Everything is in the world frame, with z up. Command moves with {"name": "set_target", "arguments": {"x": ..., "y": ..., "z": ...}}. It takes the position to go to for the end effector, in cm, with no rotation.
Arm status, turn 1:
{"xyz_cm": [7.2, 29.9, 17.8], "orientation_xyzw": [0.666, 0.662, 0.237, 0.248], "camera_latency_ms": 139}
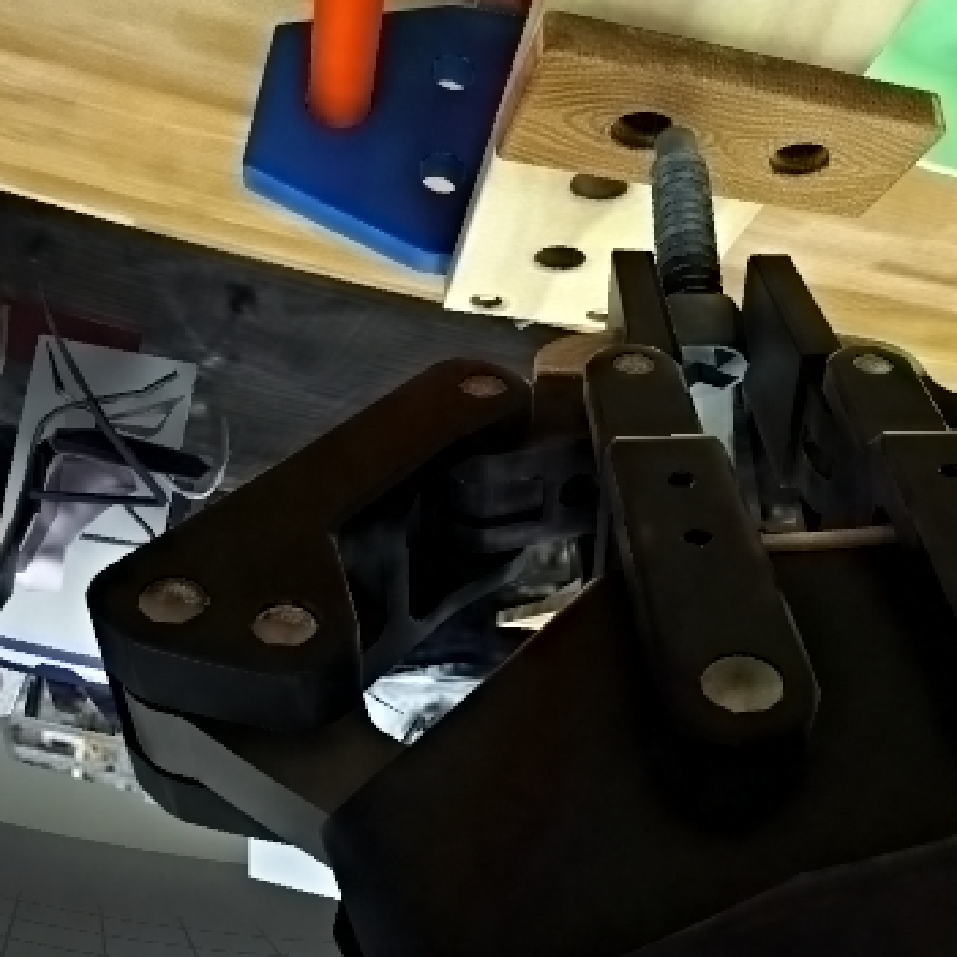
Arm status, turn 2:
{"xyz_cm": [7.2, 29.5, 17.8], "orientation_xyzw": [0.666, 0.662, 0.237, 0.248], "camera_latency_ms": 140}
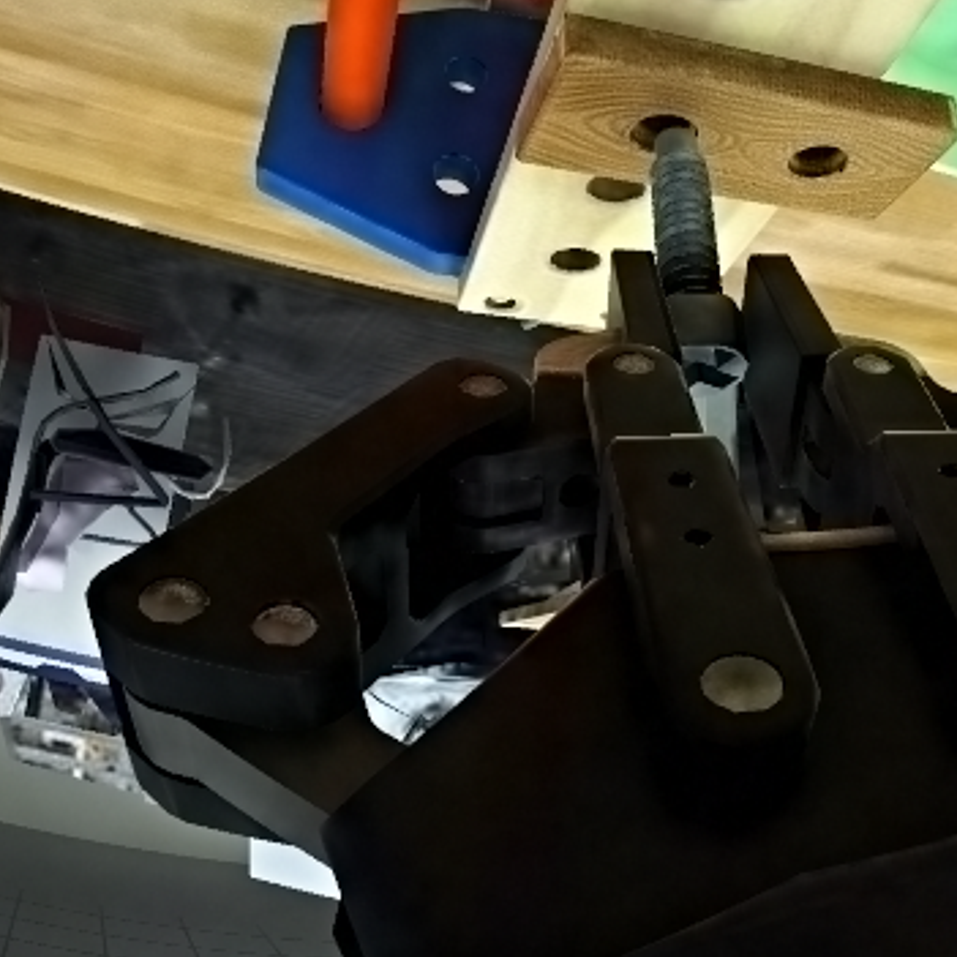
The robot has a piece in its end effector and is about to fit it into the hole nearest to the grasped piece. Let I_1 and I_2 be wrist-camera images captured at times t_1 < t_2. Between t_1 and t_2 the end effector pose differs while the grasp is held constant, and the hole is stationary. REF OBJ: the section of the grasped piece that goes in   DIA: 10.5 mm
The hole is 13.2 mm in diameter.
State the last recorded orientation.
[0.666, 0.662, 0.237, 0.248]

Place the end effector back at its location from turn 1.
{"name": "set_target", "arguments": {"x": 7.2, "y": 29.9, "z": 17.8}}
